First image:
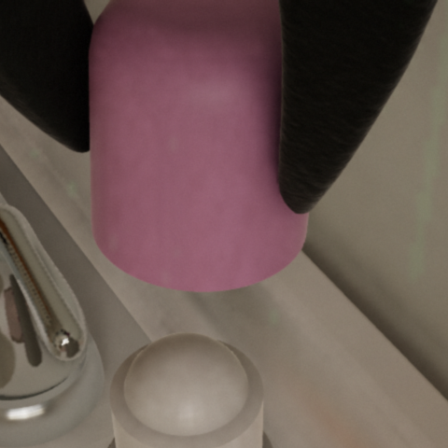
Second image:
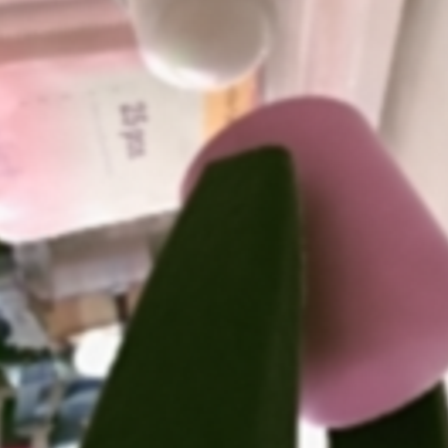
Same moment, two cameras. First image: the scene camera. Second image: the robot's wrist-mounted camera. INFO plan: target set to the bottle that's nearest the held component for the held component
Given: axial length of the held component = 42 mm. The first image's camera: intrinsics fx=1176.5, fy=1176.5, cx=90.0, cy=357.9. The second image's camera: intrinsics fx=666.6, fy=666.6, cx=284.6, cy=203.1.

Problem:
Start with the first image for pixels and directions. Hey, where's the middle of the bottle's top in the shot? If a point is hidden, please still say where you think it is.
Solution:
(184, 353)

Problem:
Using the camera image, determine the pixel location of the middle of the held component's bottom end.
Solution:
(198, 224)

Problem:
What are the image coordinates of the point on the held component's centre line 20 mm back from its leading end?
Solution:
(203, 123)

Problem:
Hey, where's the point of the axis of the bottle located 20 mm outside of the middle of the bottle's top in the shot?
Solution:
(180, 277)

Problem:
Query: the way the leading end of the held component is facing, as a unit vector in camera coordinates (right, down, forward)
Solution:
[0.02, 0.73, 0.68]

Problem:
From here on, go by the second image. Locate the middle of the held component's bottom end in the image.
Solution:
(280, 179)

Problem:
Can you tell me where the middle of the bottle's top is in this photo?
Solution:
(221, 66)

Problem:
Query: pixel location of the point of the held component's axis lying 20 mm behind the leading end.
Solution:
(326, 265)

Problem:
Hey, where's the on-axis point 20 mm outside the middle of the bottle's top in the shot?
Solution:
(244, 135)

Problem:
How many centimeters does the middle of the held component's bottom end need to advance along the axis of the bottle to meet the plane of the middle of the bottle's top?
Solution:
3.1 cm

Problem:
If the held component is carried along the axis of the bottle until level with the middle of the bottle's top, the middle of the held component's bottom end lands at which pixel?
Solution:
(239, 66)

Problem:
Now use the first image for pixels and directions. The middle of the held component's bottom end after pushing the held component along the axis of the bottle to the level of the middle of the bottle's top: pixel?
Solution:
(202, 347)

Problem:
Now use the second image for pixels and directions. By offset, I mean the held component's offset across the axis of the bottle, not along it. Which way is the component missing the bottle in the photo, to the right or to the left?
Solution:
It's missing it to the right.

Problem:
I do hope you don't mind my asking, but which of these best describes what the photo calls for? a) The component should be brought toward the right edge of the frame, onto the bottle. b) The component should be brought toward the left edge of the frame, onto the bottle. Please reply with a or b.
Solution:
b

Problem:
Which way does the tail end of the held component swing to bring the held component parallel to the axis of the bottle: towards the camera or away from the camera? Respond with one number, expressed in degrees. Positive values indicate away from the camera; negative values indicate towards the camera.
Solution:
1

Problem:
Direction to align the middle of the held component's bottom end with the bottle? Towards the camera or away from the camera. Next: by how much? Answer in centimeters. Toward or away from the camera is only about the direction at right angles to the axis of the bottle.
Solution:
0.2 cm towards

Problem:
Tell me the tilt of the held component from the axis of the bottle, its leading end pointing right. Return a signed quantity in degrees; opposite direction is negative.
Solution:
-6

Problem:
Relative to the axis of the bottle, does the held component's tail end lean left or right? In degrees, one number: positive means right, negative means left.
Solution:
6
